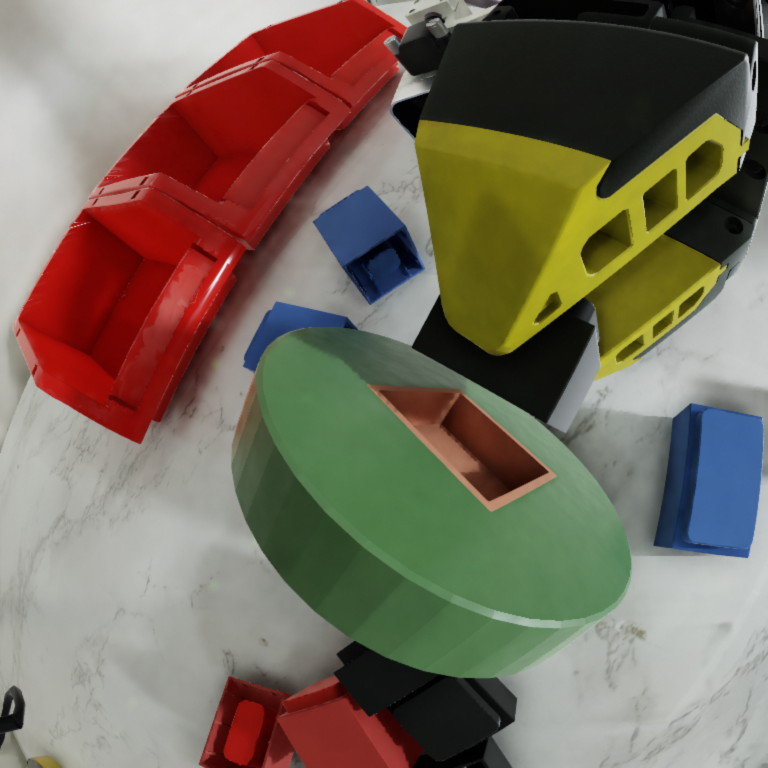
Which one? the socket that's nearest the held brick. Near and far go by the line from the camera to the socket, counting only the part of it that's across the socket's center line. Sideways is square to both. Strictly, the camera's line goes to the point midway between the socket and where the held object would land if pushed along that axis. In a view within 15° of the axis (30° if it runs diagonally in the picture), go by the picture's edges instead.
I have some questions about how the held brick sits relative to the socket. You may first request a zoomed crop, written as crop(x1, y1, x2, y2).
crop(240, 270, 550, 580)
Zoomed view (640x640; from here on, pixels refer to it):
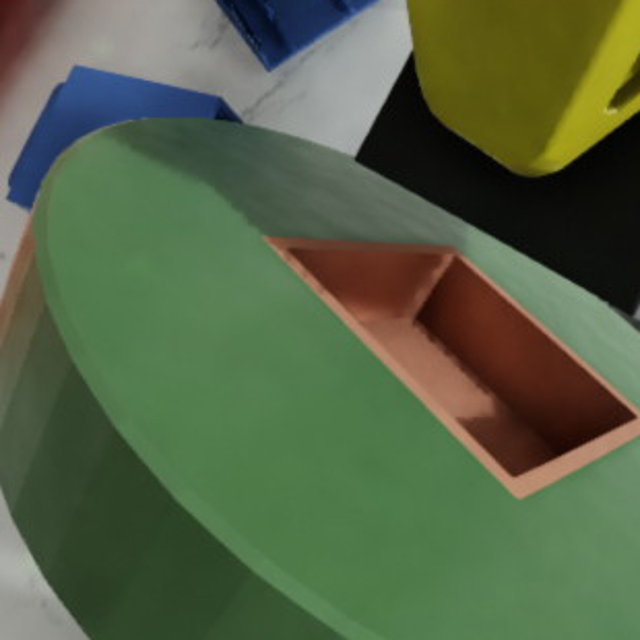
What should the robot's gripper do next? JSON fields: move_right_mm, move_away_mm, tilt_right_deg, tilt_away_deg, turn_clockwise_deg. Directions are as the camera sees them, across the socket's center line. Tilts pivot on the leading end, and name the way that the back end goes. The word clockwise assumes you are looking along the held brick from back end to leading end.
{"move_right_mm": 0.4, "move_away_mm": -0.2, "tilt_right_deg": 4, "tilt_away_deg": -14, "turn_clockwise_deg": 4}
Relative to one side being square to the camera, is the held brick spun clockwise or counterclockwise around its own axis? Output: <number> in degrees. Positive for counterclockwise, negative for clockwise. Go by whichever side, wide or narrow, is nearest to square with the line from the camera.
-19
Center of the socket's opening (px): (478, 341)
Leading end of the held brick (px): (530, 257)
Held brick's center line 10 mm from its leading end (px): (574, 175)
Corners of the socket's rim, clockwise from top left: (285, 248), (454, 254), (638, 417), (513, 478)
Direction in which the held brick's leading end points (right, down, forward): [-0.47, 0.88, 0.12]
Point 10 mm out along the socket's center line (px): (526, 268)
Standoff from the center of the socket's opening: 11.2 mm
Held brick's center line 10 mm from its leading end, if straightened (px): (580, 179)
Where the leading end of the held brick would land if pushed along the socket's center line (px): (475, 338)
